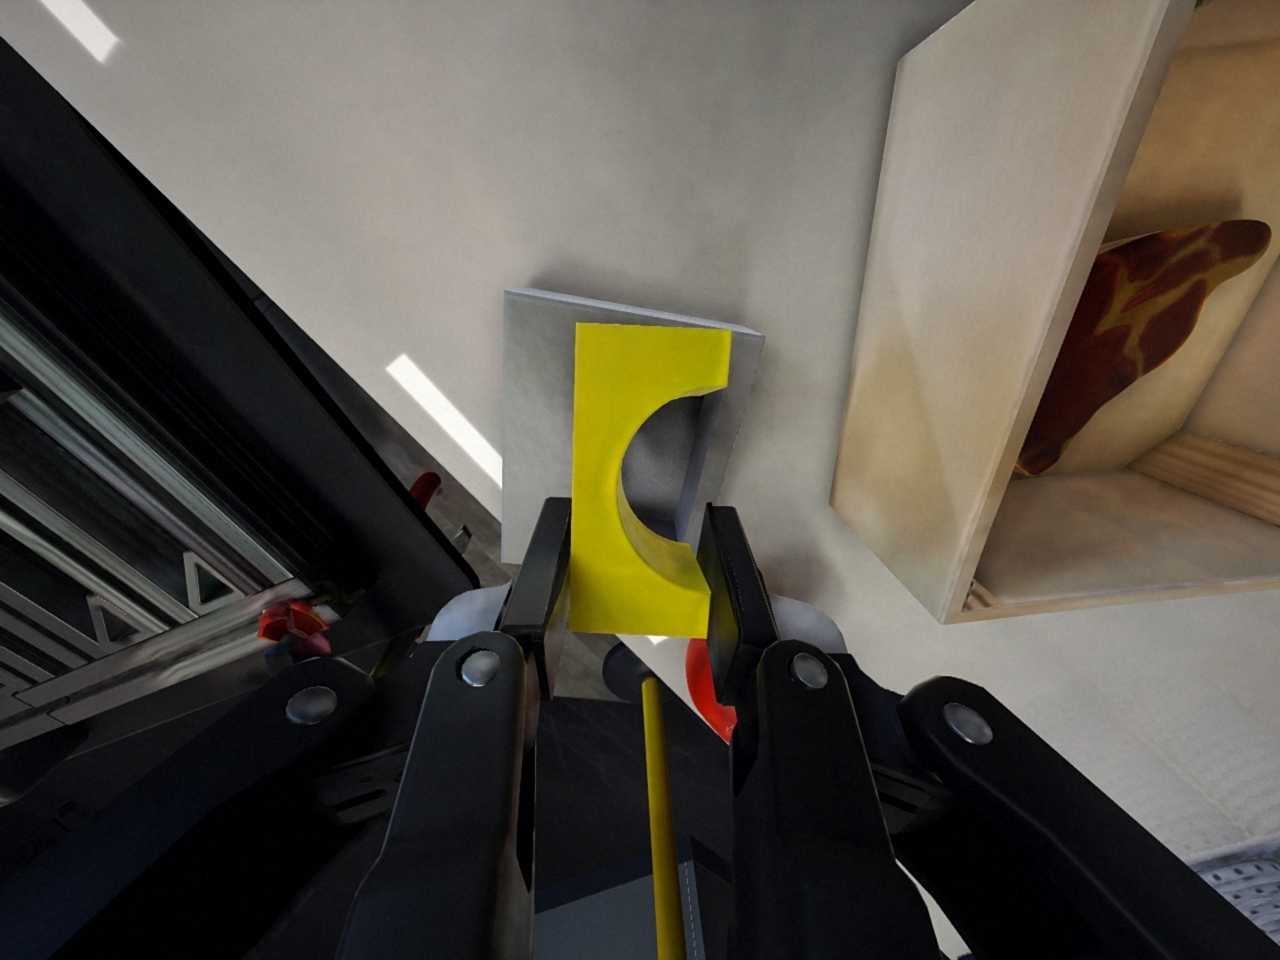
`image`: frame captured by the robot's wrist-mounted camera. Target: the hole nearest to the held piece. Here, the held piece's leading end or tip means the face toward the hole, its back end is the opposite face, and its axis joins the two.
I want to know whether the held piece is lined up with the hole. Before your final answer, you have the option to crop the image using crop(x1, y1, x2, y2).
crop(540, 210, 940, 610)
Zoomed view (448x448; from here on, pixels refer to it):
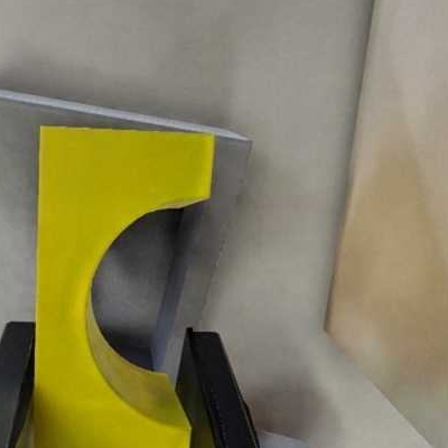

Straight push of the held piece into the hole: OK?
Not yet. Swing the held piece's back end 19 degrees away from the camera, pivoting on its leading end. Roll it 6 degrees clockwise, as seen from its back end. Move the held piece 4 mm right and 7 mm away from the camera. Then push it straight in.
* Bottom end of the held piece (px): [114, 290]
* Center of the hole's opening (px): [129, 289]
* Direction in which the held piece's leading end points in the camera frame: [-0.01, -0.16, 0.99]
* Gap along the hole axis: 13 mm
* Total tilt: 19 degrees
